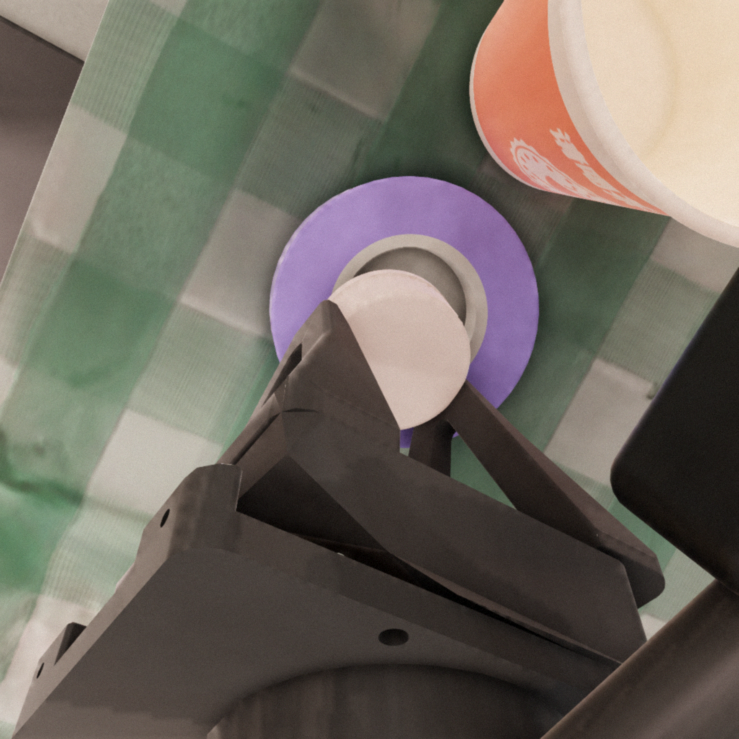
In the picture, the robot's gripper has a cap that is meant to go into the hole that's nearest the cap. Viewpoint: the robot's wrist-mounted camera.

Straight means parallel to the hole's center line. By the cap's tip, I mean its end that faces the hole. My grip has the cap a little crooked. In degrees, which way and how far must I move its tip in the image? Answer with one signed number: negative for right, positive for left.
-3°
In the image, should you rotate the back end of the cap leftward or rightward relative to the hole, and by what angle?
Leftward, 3°
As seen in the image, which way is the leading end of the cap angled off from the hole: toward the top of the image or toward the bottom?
top
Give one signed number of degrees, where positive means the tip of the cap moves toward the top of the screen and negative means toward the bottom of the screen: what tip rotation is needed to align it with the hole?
-13
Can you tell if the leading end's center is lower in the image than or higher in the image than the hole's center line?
lower
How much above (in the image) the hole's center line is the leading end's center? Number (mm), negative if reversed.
-4
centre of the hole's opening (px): (409, 316)
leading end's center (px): (384, 340)
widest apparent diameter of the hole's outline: 139 px
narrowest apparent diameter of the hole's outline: 133 px
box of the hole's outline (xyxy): [340, 246, 475, 384]
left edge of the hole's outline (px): (340, 318)
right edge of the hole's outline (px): (475, 315)
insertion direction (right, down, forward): [-0.15, -0.18, 0.97]
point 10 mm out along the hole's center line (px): (416, 321)
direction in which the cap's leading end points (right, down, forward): [-0.20, -0.39, 0.90]
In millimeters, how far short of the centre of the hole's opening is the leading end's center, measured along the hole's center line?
Hard to tell when looking along the axis: about 9 to 32 mm. A look from the side would settle it.
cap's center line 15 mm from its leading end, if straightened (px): (394, 349)
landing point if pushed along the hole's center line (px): (374, 332)
